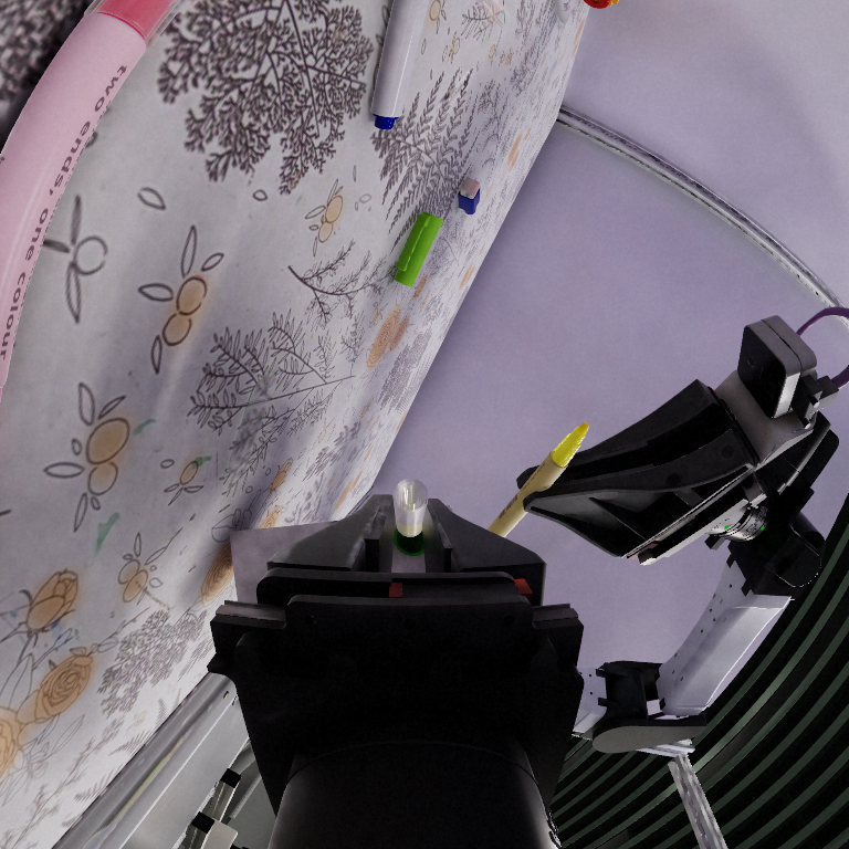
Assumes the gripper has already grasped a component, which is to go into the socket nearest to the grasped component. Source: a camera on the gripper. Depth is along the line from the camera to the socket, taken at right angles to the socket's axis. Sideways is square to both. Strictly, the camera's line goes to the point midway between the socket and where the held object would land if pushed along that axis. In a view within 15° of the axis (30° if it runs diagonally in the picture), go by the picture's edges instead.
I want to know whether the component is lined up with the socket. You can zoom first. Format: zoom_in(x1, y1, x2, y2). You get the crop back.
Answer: zoom_in(350, 460, 480, 590)
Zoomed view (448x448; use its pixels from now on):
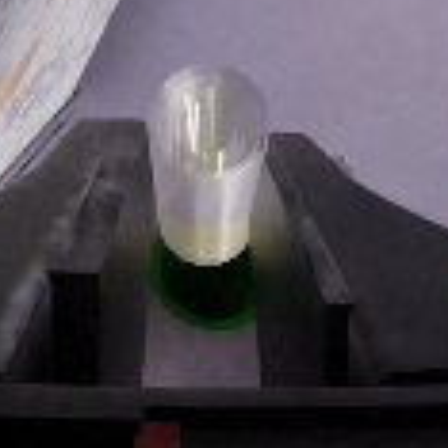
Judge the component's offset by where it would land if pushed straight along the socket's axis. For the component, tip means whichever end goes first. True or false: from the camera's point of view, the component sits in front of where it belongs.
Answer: False
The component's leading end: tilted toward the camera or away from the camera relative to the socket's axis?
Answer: away
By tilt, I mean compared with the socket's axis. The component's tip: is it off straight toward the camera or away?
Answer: Away, by 17°.
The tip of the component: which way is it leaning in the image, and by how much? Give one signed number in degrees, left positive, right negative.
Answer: -7°
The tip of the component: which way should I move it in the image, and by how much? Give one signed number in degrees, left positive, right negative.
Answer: 7°
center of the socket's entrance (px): (211, 272)
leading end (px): (206, 221)
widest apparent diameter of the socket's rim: 106 px
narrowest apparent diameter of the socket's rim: 90 px
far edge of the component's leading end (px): (228, 182)
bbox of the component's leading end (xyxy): [159, 176, 253, 265]
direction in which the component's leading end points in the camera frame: [-0.04, 0.49, 0.87]
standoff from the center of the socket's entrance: 9.5 mm
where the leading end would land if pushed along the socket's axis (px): (188, 252)
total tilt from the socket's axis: 19 deg
